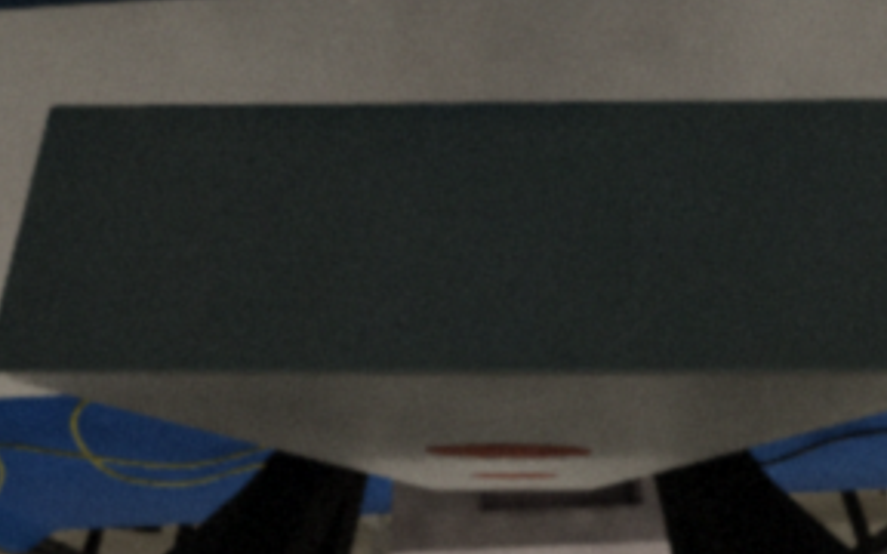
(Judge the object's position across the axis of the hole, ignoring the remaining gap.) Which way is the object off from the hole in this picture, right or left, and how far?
Left, 16.5 mm
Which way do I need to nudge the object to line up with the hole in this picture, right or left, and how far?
Right, 16.5 mm
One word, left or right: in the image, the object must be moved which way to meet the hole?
right
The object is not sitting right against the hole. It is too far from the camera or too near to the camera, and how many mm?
Too far from the camera, by 2.7 mm.
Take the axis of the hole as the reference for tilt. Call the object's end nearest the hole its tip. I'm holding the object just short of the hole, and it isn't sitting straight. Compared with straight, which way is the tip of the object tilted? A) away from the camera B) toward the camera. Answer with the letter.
A
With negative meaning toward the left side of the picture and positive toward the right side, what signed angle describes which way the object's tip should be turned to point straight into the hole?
+2°
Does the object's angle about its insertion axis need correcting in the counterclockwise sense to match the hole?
Yes.
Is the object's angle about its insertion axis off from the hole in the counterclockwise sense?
No.
